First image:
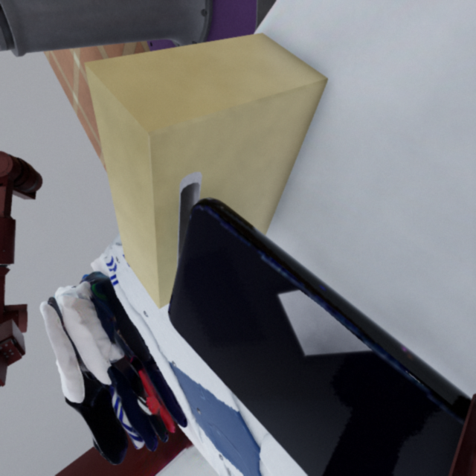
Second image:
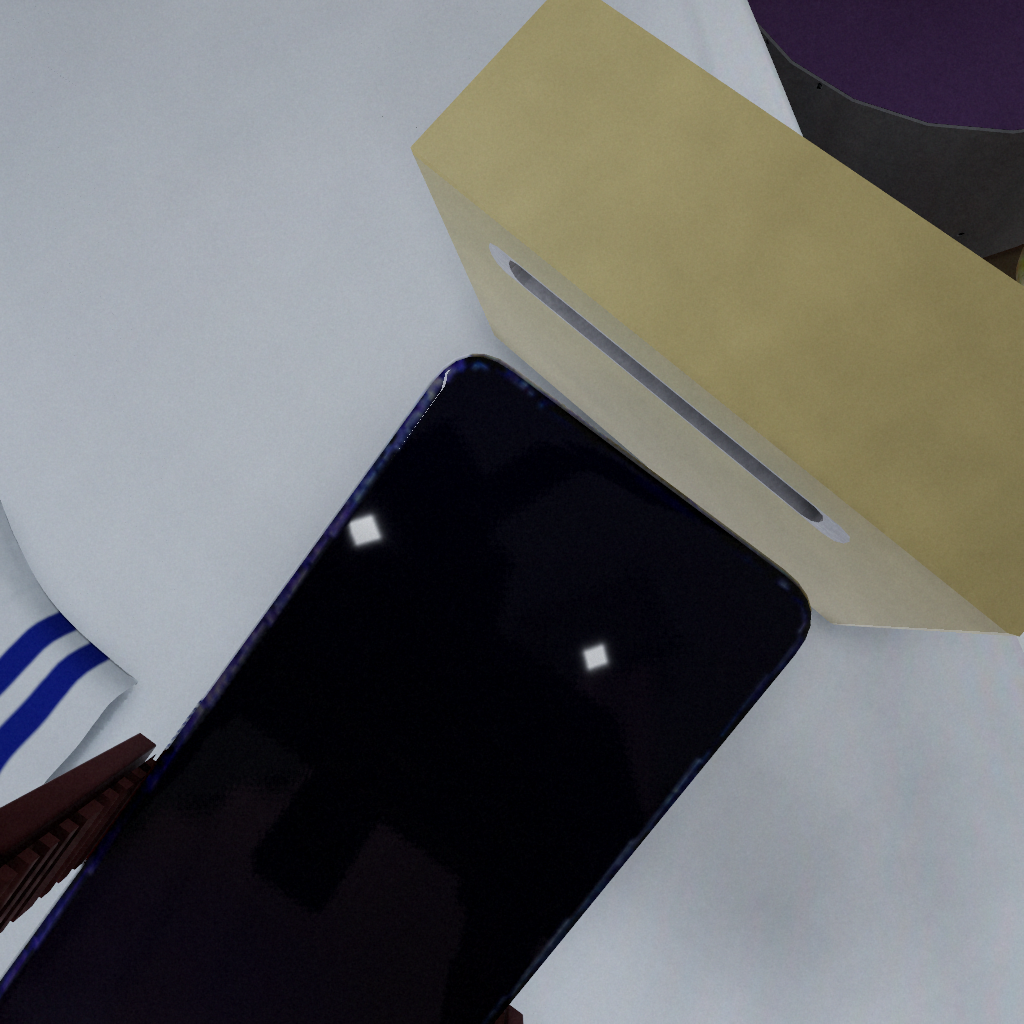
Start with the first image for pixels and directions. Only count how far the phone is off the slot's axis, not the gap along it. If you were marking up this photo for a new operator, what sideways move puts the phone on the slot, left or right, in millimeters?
Right, 8 mm
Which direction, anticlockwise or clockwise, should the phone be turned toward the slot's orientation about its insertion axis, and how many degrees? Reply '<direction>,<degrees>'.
anticlockwise,13
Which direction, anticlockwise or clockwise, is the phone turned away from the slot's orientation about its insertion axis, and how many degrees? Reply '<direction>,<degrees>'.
clockwise,13
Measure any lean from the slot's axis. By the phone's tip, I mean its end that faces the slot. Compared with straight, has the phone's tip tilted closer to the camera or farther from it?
Farther from the camera.
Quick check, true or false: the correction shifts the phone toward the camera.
False
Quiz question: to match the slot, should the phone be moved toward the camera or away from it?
Away from it
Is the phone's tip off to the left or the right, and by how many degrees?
The left, 7°
